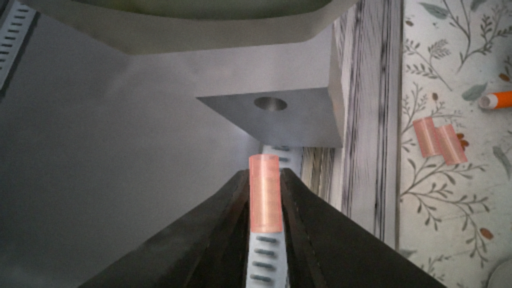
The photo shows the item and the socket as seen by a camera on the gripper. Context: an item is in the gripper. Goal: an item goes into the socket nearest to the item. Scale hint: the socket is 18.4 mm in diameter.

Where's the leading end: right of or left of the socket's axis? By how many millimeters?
0.1 mm right
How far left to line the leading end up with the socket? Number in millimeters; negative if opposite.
0.1
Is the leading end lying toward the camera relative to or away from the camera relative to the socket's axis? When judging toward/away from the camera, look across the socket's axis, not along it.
Toward
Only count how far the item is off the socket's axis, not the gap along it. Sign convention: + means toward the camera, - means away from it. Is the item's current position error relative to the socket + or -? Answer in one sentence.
The error is +.
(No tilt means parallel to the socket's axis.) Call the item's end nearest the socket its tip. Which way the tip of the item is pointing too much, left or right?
It points too much to the left.
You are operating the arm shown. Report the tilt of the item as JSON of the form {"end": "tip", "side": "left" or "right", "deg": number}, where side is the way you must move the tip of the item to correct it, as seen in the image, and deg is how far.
{"end": "tip", "side": "right", "deg": 9.1}
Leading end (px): x=263, y=157
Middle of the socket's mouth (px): x=270, y=104
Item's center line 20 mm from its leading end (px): x=265, y=197
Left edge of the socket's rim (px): x=253, y=102
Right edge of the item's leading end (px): x=278, y=157
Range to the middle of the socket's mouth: 12.3 cm
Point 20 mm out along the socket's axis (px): x=266, y=139
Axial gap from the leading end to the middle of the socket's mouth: 30.1 mm
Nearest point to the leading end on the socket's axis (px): x=263, y=158
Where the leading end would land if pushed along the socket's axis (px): x=270, y=102
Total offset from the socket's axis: 2.2 mm
